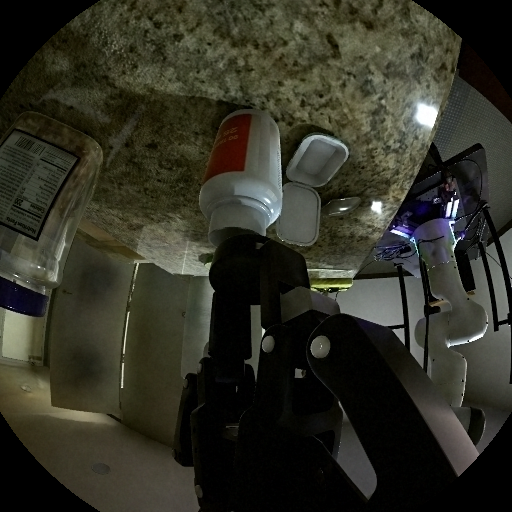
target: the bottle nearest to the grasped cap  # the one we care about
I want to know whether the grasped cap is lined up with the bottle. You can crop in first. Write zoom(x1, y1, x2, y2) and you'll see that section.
zoom(150, 160, 320, 330)
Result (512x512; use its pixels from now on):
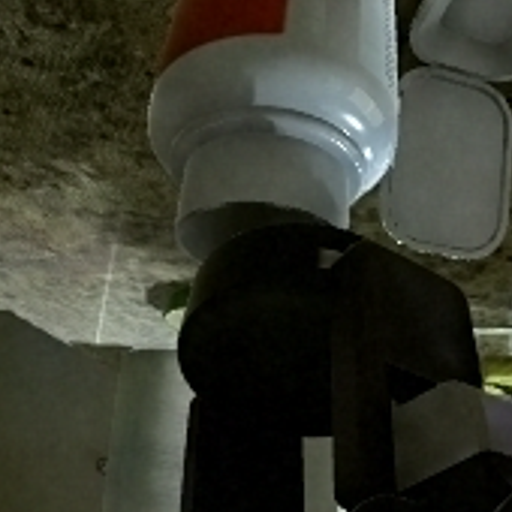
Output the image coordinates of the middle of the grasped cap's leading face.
[305, 310]
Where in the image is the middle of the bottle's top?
[259, 245]
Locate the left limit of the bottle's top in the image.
[173, 239]
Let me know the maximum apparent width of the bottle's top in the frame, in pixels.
173 px
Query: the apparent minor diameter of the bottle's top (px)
78 px
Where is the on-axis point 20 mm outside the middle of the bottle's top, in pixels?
[250, 351]
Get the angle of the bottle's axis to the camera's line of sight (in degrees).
64°
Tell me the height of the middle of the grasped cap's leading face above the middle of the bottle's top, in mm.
12 mm
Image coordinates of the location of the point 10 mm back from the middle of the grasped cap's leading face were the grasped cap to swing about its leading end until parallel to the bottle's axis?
[301, 365]
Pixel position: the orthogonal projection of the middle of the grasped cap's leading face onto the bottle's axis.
[254, 306]
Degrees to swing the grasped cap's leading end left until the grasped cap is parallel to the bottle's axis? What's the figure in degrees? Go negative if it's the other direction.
2
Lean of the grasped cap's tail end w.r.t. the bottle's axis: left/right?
left
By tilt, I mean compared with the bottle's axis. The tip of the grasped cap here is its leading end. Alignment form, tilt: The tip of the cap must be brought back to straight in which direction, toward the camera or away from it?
The tip must be brought back 22° toward the camera.
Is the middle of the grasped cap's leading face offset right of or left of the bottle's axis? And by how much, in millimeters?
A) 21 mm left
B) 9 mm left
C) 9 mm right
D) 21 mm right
C
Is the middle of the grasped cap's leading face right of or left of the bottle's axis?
right
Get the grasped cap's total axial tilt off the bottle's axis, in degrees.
22°
